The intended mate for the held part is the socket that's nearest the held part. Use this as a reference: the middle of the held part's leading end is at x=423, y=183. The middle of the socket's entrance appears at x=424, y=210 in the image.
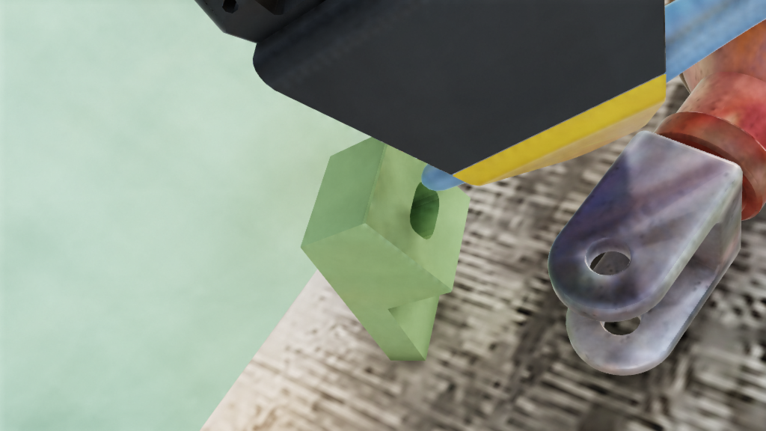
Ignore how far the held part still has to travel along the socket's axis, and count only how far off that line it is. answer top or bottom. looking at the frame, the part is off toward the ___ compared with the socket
top
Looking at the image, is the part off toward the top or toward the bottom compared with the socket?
It's off toward the top of the image.
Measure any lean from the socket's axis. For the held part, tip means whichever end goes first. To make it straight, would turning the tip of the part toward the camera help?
No
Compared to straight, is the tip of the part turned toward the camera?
Yes
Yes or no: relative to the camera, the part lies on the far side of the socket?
No
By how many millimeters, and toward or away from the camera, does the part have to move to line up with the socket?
2.8 mm away from the camera.
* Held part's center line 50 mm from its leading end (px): x=627, y=65
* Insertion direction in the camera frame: [-0.71, 0.26, 0.66]
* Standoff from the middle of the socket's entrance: 4.5 mm
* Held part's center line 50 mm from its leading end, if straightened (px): x=625, y=103
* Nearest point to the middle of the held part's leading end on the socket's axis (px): x=439, y=204
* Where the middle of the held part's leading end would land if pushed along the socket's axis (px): x=408, y=188
